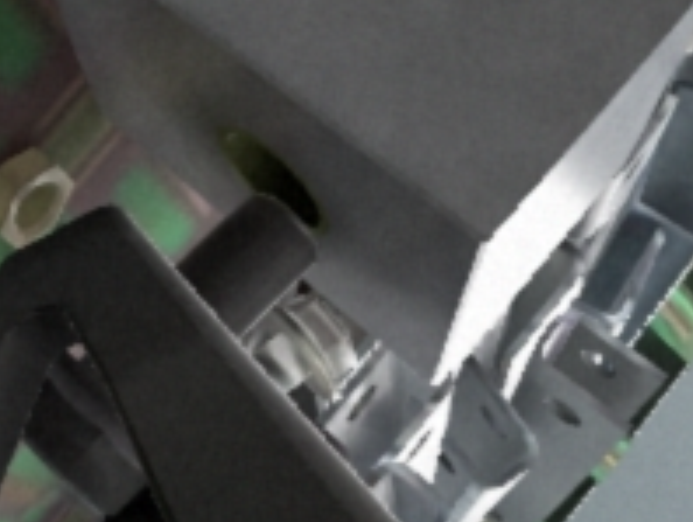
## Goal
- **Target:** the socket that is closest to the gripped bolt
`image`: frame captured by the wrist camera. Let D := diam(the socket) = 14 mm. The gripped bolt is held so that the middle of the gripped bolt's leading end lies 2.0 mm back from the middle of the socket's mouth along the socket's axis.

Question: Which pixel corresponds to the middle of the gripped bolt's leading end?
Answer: [290, 221]
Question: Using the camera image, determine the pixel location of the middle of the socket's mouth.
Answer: [272, 181]
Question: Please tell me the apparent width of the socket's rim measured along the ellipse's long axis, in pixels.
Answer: 127 px
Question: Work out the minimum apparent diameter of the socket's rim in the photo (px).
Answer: 39 px
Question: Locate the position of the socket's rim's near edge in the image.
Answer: [286, 165]
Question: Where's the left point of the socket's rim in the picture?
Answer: [226, 136]
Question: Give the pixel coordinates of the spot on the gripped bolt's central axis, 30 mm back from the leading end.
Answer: [88, 419]
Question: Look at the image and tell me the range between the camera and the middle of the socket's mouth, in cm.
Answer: 12.0 cm
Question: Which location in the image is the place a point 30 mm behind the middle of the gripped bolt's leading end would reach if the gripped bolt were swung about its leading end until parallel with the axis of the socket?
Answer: [95, 426]
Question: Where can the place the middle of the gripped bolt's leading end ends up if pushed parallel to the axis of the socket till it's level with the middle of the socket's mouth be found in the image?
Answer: [302, 209]
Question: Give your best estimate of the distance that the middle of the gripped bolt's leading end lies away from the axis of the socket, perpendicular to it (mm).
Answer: 4 mm
